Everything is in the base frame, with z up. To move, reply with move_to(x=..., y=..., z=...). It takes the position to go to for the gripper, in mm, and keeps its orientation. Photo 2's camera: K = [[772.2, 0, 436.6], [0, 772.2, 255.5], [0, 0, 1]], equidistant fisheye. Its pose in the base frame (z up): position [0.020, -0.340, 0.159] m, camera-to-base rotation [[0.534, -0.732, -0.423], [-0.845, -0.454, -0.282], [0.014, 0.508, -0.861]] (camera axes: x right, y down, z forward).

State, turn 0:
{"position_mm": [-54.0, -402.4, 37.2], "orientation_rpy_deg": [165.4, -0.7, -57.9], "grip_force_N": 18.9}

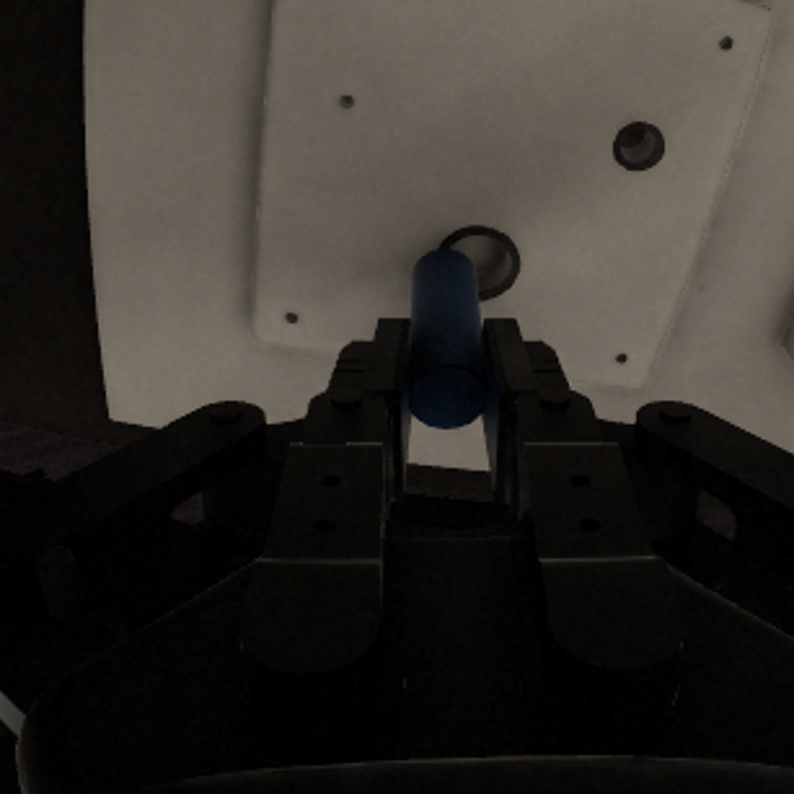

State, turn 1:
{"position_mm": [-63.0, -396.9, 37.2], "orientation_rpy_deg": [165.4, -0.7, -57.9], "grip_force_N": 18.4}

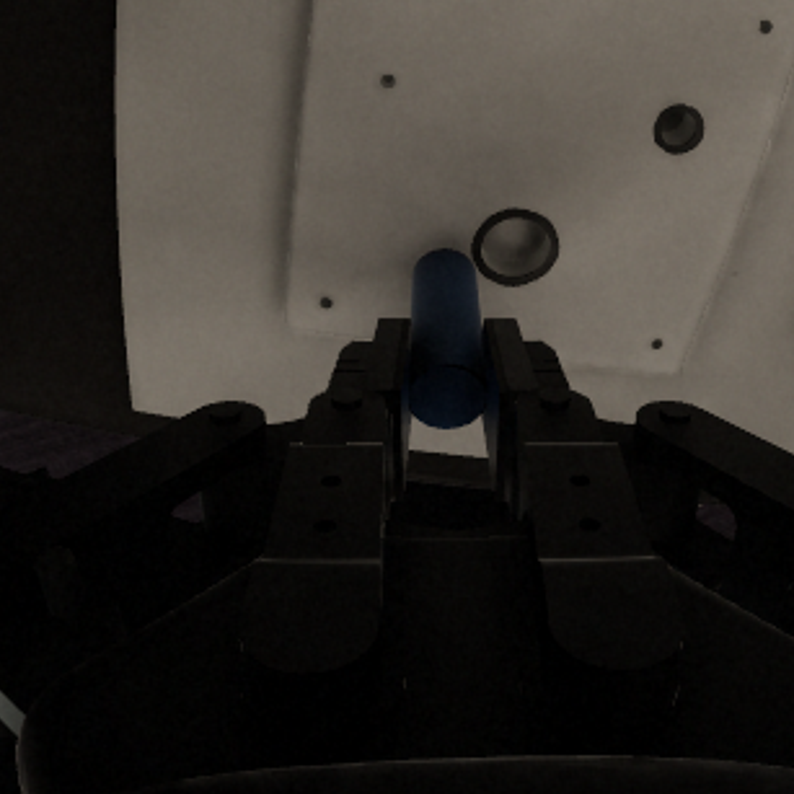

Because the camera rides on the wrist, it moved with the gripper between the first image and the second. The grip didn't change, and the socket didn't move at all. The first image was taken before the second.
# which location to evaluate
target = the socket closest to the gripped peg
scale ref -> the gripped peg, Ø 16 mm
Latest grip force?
18.4 N
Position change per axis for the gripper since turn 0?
[-9.0, 5.5, 0.0]
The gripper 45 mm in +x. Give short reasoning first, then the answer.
Now at [-63.0, -396.9, 37.2]
Move by [45.0, 0.0, 0.0]
x: -63.0 + 45.0 = -18.0
y: -396.9 + 0.0 = -396.9
z: 37.2 + 0.0 = 37.2
Answer: move_to(x=-18.0, y=-396.9, z=37.2)
